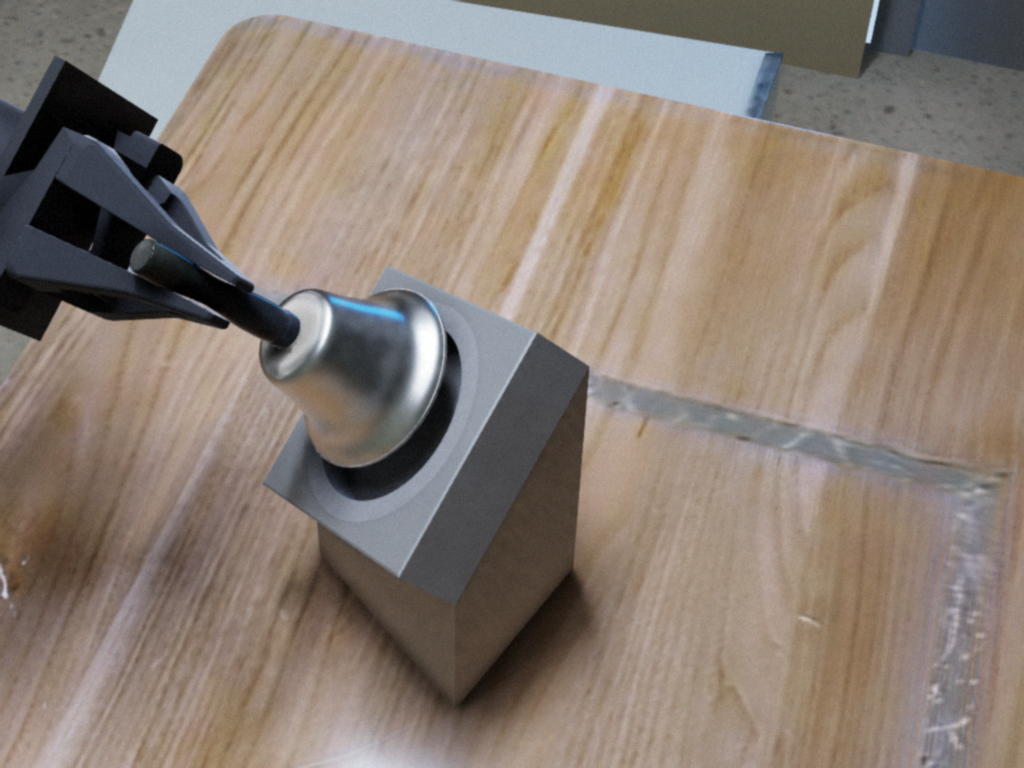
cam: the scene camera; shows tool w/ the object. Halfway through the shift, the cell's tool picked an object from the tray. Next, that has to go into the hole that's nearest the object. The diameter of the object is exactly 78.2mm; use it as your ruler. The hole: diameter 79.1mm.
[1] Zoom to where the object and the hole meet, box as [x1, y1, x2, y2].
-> [30, 130, 520, 620]
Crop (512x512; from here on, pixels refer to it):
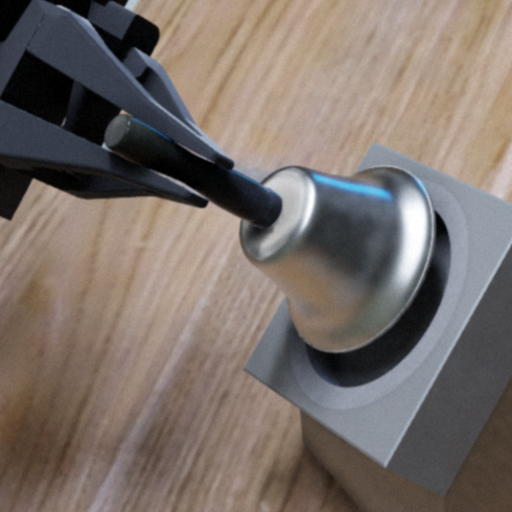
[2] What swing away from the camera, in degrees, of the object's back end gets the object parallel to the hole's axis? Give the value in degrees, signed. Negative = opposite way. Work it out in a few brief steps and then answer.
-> Leading end at (361, 259)
50 mm back along its center line: (271, 211)
If it were straight, that would be at (267, 204)
The difference has a component of 5.9 px toward the camera
At about 1.45 px/mm, that's 5.9 / 1.45 = 4.1 mm
Its back end leans asin(4.1 / 50) = 5° that way, so its leading end points away from the camera
Answer: +5
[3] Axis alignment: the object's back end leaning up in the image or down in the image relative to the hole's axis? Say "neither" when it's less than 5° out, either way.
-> neither
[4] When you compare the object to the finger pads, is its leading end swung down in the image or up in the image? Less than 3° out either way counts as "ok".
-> ok
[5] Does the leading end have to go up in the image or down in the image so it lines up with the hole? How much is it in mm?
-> down, 8.4 mm
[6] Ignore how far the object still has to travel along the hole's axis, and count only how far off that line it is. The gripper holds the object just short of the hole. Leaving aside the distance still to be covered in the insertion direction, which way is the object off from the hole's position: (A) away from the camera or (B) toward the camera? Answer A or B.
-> A
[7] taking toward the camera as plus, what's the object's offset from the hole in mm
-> -10.0 mm
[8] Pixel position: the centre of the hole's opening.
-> (376, 292)
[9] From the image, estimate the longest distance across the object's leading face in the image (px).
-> 200 px
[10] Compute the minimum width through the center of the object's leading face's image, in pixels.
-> 129 px
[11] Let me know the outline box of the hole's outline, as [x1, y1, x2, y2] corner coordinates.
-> [305, 200, 450, 386]
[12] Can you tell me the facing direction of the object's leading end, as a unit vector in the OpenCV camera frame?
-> [0.63, 0.36, 0.69]
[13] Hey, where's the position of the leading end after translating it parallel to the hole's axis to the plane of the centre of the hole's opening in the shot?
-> (373, 266)
